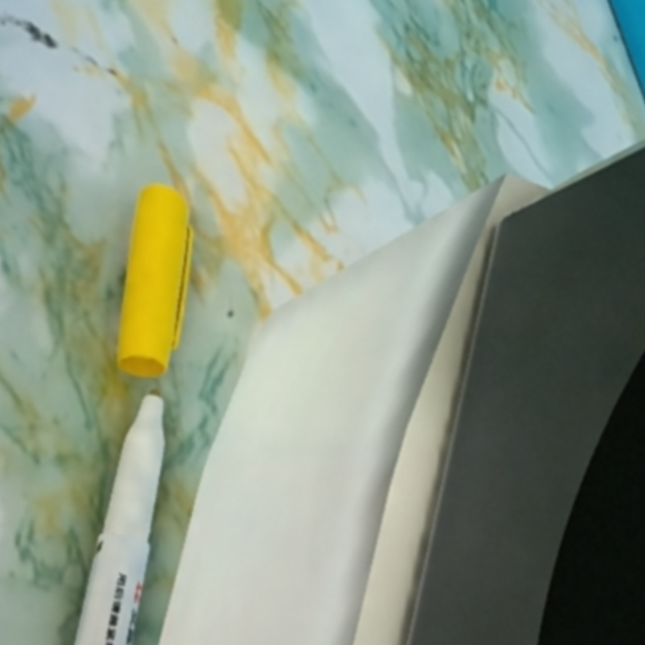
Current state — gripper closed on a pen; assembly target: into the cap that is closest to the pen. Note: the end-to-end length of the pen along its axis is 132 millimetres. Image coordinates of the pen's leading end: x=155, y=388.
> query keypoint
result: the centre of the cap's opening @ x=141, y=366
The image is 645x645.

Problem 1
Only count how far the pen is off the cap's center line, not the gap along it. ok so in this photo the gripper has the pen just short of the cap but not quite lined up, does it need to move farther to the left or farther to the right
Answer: farther to the left
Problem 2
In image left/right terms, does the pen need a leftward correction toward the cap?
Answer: Yes
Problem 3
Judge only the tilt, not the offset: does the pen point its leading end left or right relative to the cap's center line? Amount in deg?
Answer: 4° right
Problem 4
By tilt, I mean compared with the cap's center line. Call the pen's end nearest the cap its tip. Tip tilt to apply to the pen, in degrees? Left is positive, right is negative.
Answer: +4°
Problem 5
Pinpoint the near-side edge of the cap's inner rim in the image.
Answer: x=142, y=357
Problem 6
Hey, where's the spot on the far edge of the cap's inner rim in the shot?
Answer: x=140, y=376
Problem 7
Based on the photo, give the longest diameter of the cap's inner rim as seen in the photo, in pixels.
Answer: 44
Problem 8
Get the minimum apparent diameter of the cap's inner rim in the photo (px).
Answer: 19
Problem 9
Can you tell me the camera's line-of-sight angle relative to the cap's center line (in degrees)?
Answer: 65
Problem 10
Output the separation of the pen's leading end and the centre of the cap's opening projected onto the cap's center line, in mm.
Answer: 4.6
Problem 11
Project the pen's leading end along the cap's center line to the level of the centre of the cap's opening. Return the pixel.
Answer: x=158, y=368
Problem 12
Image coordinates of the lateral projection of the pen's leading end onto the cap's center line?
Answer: x=139, y=386
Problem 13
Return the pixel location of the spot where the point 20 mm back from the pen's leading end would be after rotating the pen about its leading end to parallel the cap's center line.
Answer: x=144, y=480
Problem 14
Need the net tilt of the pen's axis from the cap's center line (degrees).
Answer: 4
